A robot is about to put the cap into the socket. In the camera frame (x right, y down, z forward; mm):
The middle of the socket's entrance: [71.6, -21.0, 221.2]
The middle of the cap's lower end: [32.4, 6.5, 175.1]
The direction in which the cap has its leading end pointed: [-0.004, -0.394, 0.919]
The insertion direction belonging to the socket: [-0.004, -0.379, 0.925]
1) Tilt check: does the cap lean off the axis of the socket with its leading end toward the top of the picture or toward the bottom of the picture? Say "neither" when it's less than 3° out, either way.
neither
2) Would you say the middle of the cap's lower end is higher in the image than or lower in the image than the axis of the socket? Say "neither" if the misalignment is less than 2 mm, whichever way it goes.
lower
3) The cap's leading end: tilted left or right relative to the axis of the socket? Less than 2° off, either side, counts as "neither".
neither
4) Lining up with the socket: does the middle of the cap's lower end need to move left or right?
right
